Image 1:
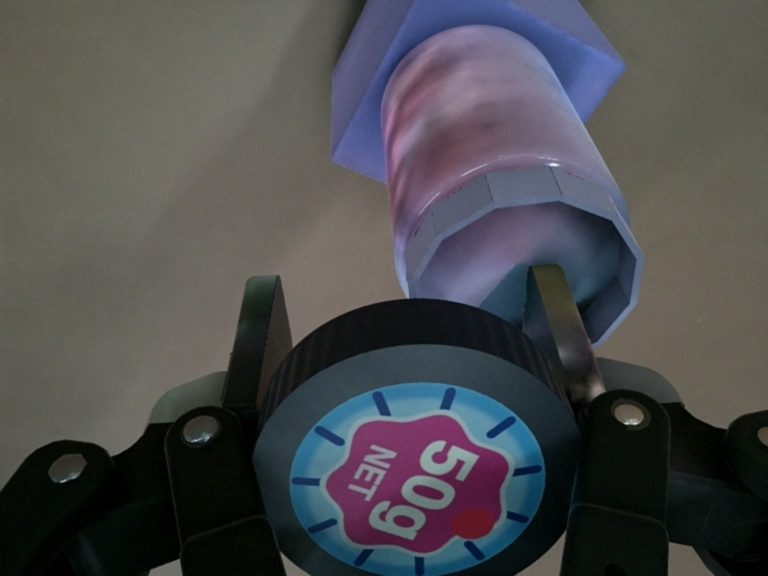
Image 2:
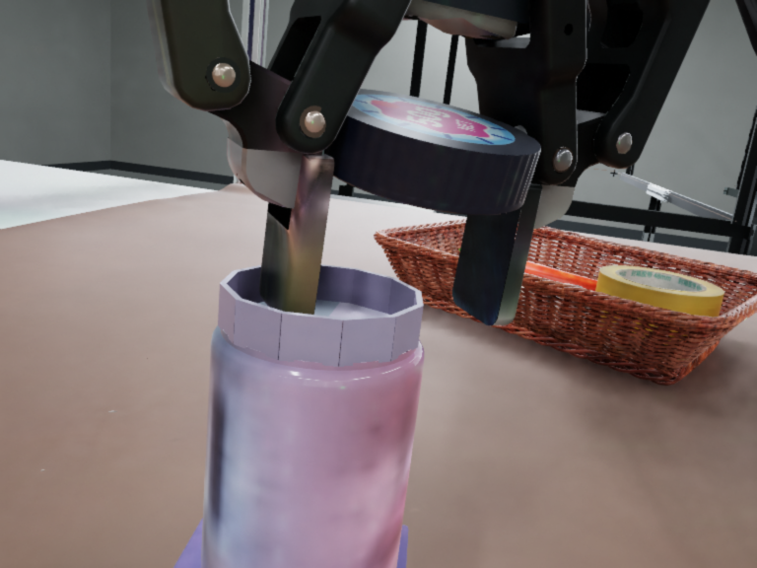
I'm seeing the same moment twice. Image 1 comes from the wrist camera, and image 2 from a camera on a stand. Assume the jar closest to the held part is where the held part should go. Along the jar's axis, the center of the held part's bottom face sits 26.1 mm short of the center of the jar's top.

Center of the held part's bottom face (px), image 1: (413, 431)
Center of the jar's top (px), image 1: (524, 294)
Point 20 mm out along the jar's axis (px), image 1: (547, 370)
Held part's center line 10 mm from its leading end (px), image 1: (417, 471)
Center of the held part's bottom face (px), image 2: (417, 173)
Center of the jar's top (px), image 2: (324, 287)
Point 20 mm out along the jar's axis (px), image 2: (332, 198)
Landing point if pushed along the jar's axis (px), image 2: (405, 279)
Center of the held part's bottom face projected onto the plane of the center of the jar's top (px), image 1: (402, 326)

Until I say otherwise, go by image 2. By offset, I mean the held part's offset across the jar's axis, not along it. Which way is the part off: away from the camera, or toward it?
away

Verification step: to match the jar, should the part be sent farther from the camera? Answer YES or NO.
NO

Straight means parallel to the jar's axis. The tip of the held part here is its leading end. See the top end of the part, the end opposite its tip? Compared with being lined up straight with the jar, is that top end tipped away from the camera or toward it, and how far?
Toward the camera, 11 degrees.
